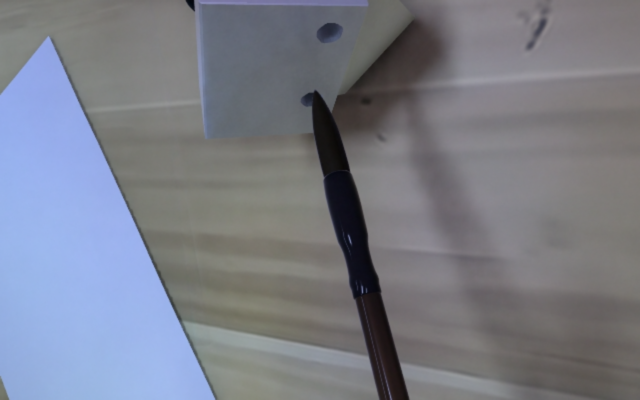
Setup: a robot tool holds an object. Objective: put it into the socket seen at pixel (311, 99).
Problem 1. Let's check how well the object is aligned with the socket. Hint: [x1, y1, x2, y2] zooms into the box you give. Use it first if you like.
[210, 0, 390, 180]
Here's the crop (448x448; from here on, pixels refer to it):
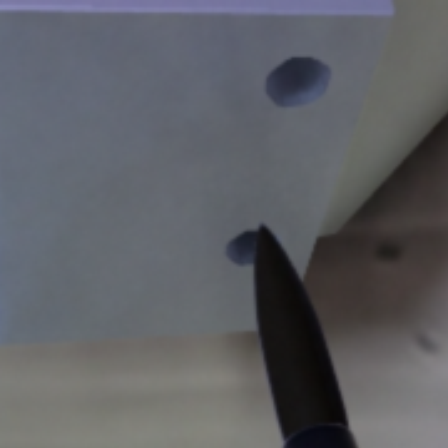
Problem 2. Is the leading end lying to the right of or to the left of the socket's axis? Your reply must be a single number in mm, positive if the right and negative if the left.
2
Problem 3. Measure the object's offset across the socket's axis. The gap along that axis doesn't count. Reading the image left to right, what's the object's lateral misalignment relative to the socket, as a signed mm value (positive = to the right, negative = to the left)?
+2 mm
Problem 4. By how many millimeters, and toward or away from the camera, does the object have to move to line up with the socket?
13 mm away from the camera.
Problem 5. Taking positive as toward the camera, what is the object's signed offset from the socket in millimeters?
+13 mm
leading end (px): [261, 223]
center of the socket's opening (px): [252, 247]
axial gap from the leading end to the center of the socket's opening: 6 mm
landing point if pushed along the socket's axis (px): [253, 191]
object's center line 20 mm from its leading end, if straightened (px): [289, 343]
